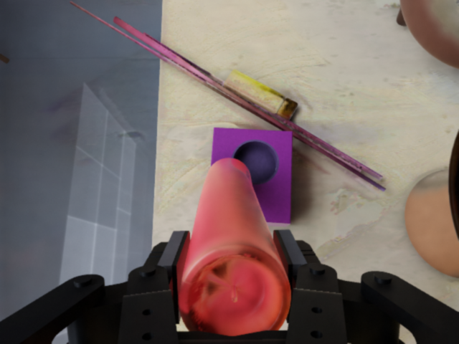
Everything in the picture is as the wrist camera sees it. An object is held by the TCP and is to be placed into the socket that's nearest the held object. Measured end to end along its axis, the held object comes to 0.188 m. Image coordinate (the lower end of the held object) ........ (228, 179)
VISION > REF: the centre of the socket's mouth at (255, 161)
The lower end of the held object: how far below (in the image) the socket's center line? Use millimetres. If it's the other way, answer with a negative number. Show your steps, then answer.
Lower end at (228, 179), socket at (255, 161)
Gap along the axis ≈ 8.5 mm
Pushed straight in, it lands at (229, 181)
Its miss has a component of 19.1 px toward the bottom of the picture
Scale that way ≈ 1.11 px/mm
Offset = 19.1 / 1.11 = 17.2 mm
So: 17.2

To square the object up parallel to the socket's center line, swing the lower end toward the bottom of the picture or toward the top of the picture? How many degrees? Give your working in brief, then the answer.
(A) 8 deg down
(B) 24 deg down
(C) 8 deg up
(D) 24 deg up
Lower end at (228, 179)
50 mm back along its center line: (230, 193)
If it were straight, that would be at (226, 163)
The difference has a component of 28.0 px toward the bottom of the picture
At about 1.37 px/mm, that's 28.0 / 1.37 = 20.4 mm
Its rear end leans asin(20.4 / 50) = 24° that way, so its lower end points toward the top of the picture
So: B

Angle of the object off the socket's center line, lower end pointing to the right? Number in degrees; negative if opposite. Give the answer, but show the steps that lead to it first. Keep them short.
Lower end at (228, 179)
50 mm back along its center line: (230, 193)
If it were straight, that would be at (226, 163)
The difference has a component of 3.0 px to the right
At about 1.41 px/mm, that's 3.0 / 1.41 = 2.1 mm
Its rear end leans asin(2.1 / 50) = 2° that way, so its lower end points to the left
So: -2

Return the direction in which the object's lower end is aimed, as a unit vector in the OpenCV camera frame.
[-0.02, -0.18, 0.98]

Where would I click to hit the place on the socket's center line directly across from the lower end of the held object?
(255, 159)
